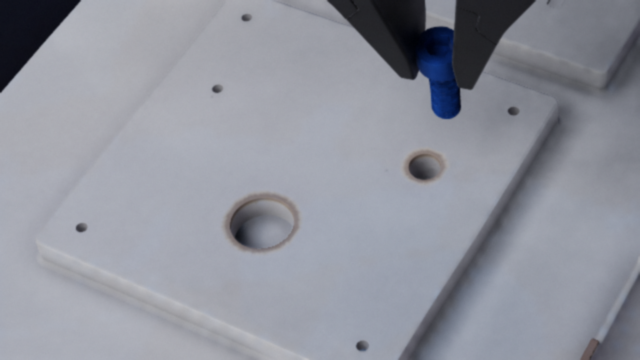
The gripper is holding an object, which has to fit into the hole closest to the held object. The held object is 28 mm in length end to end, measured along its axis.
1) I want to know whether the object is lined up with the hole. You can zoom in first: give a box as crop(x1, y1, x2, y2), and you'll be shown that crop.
crop(280, 20, 500, 240)
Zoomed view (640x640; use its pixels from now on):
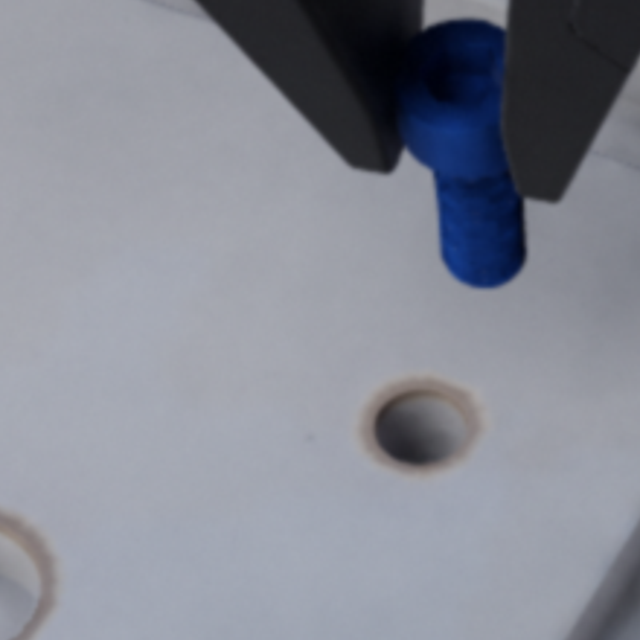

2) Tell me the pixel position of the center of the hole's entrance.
x=420, y=425

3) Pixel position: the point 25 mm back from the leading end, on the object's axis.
x=464, y=91

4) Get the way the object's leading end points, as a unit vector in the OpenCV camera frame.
[0.13, 0.54, 0.83]

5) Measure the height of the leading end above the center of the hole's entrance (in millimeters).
27 mm

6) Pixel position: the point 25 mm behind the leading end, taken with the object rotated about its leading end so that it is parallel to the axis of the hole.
x=477, y=67

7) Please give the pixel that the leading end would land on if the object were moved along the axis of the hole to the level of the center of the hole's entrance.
x=490, y=441

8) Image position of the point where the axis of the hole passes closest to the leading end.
x=410, y=238

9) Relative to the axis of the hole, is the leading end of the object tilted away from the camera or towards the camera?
away

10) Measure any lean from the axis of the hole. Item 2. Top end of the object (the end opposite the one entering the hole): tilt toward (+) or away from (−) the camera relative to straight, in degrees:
6°

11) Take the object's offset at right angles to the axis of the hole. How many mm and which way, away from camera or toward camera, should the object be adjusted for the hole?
2 mm away from the camera.

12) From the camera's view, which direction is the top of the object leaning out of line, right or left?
Left

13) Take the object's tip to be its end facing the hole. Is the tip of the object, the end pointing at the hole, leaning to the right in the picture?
Yes
